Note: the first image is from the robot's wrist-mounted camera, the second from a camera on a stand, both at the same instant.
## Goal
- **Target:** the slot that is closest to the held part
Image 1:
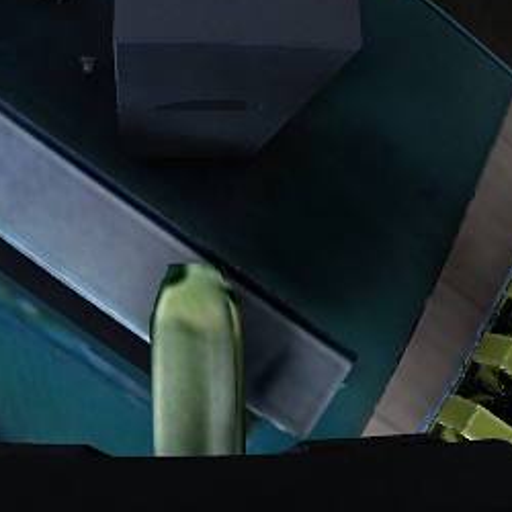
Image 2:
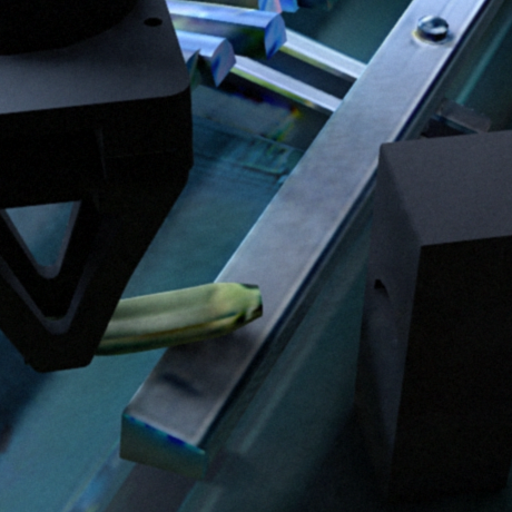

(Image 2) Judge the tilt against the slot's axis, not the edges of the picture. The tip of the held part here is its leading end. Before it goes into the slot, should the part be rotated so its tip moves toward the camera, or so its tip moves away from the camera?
It should be rotated so its tip moves away from the camera.
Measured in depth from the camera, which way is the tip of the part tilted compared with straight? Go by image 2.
Toward the camera
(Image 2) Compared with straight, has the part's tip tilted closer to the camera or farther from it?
Closer to the camera.
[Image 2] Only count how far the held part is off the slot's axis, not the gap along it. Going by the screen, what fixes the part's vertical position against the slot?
Bring it lower
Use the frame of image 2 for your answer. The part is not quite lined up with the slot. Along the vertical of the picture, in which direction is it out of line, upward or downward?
Upward
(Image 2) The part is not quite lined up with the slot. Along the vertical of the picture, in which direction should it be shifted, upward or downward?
Downward
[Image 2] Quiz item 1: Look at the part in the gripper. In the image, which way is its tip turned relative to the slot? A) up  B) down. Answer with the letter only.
A
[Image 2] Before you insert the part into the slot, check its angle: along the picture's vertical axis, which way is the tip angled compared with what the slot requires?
Up
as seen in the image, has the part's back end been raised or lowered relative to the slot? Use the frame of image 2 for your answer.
it's been lowered.
